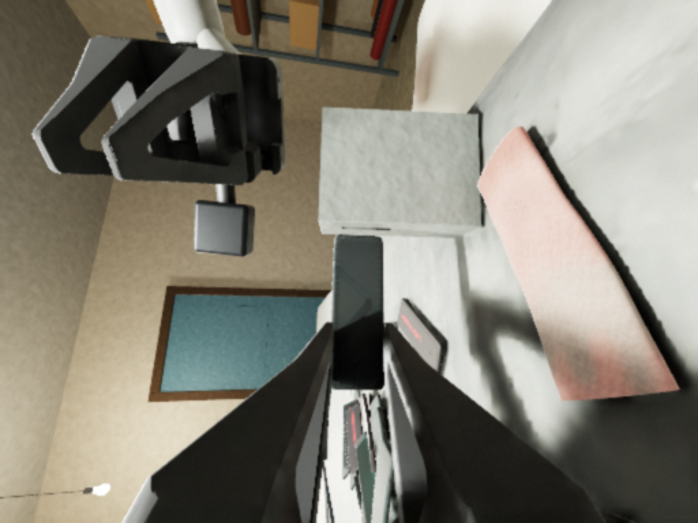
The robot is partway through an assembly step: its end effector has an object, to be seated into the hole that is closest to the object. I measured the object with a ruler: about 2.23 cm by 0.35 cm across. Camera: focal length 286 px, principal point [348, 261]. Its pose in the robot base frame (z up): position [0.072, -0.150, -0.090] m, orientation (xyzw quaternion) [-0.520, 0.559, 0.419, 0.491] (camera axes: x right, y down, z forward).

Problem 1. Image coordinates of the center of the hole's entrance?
[366, 228]
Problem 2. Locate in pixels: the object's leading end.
[358, 235]
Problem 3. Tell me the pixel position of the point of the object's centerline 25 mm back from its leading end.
[357, 289]
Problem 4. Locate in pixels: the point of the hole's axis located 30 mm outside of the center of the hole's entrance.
[365, 292]
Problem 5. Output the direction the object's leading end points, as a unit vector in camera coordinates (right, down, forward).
[0.02, -0.96, 0.29]
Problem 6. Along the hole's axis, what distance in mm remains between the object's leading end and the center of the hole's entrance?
4 mm
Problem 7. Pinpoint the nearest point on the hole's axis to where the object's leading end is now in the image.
[366, 237]
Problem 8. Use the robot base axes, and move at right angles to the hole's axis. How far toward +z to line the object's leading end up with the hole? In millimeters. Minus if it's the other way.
-4
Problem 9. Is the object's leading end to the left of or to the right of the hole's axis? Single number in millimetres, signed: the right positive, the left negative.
-4
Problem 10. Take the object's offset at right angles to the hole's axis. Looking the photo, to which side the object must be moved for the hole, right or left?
Right
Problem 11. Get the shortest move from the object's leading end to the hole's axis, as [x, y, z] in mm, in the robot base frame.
[0.0, 2.3, -4.2]
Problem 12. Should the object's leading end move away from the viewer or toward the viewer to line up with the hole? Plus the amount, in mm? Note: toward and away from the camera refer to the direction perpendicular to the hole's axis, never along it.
Unclear from this view: somewhere between 0 mm and 13 mm away. A closer look or another angle would help.
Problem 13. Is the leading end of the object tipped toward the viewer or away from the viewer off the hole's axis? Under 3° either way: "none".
Away
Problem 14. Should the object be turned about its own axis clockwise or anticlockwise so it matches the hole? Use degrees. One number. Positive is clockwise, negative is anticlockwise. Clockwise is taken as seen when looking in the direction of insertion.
-2
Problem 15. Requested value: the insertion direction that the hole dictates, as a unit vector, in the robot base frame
[1.00, 0.00, 0.00]
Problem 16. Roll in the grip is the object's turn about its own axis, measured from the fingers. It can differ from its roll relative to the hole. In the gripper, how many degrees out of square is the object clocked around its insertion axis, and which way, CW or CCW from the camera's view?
6° CW
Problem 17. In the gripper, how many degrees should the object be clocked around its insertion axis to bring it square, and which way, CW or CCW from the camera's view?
6° CCW
